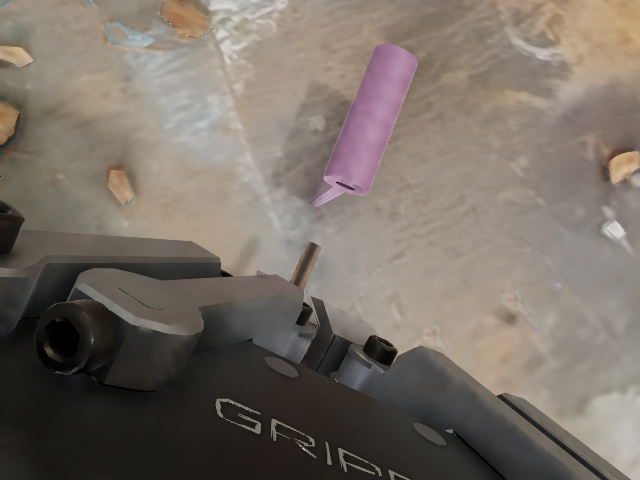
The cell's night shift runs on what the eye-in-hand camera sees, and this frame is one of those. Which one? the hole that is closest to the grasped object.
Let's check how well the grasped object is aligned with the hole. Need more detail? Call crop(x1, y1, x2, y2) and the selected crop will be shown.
crop(230, 130, 410, 310)
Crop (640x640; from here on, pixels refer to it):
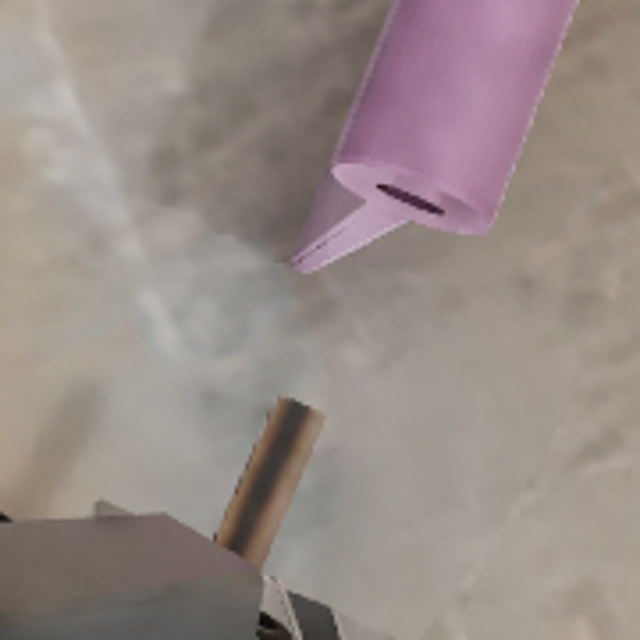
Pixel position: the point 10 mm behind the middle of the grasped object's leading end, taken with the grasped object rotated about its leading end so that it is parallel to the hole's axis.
(256, 520)
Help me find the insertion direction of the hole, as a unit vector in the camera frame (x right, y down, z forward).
[0.36, -0.92, 0.14]
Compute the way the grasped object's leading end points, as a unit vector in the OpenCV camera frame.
[0.36, -0.86, 0.36]
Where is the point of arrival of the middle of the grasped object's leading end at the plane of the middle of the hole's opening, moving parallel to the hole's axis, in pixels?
(390, 177)
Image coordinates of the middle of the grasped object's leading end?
(301, 406)
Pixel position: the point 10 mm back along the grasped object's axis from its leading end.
(256, 515)
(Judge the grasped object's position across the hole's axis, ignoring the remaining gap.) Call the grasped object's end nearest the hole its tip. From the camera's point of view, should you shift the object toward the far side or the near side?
The far side
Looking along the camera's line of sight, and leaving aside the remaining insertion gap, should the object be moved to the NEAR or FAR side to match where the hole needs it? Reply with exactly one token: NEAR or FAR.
FAR
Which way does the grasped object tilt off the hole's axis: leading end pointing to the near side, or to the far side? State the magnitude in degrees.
far side, 13°
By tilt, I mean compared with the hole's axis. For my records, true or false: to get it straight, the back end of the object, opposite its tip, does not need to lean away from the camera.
False
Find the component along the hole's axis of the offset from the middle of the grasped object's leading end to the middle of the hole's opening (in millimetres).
20 mm
